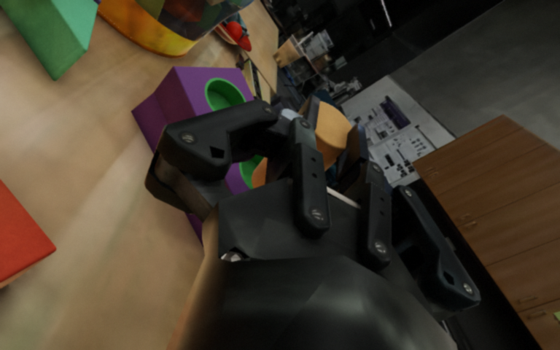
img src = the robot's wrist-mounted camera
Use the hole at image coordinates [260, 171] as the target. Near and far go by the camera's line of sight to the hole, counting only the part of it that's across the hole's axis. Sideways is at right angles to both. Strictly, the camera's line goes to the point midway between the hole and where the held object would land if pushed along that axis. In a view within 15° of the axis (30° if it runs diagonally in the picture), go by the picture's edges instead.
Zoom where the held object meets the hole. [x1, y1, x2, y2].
[190, 70, 390, 270]
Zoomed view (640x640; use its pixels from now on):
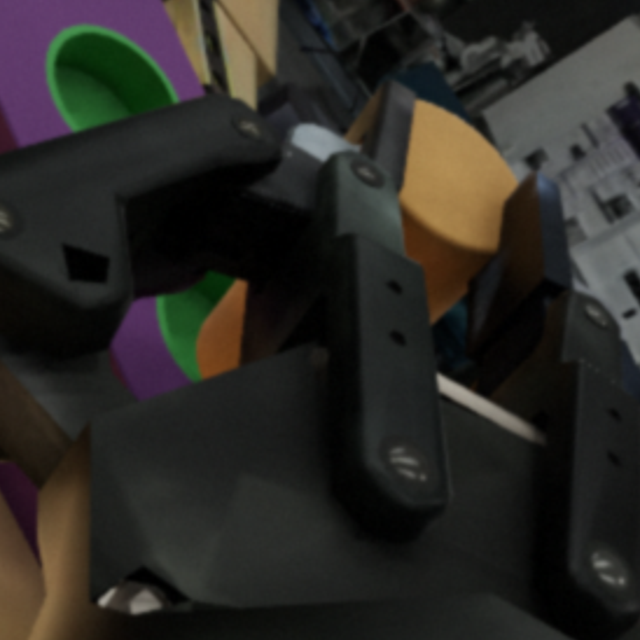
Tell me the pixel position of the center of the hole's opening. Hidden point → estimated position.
[224, 324]
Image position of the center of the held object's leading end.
[265, 370]
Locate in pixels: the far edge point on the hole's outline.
[268, 302]
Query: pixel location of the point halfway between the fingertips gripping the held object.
[441, 172]
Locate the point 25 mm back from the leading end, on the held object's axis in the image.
[316, 314]
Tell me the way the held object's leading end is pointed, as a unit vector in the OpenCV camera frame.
[-0.48, 0.53, 0.70]
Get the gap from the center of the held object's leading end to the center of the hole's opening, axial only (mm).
24.7 mm
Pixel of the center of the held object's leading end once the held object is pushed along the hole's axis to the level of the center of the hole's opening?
[203, 402]
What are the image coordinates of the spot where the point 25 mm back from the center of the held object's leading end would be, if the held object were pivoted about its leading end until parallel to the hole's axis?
[336, 334]
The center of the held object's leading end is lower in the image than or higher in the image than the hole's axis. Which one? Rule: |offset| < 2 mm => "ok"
Lower
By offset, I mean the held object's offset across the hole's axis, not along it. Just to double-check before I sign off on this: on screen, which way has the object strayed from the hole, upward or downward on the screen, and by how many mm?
Downward, 15.6 mm
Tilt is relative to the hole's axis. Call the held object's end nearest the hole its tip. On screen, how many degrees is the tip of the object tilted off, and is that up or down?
14°, down
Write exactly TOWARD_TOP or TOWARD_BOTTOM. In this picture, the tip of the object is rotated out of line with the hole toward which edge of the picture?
TOWARD_BOTTOM
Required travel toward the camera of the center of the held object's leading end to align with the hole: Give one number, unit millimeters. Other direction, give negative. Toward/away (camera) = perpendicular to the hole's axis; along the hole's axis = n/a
-20.8
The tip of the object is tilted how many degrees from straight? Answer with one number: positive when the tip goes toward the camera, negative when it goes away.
-5°
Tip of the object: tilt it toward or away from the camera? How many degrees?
Toward, 5°
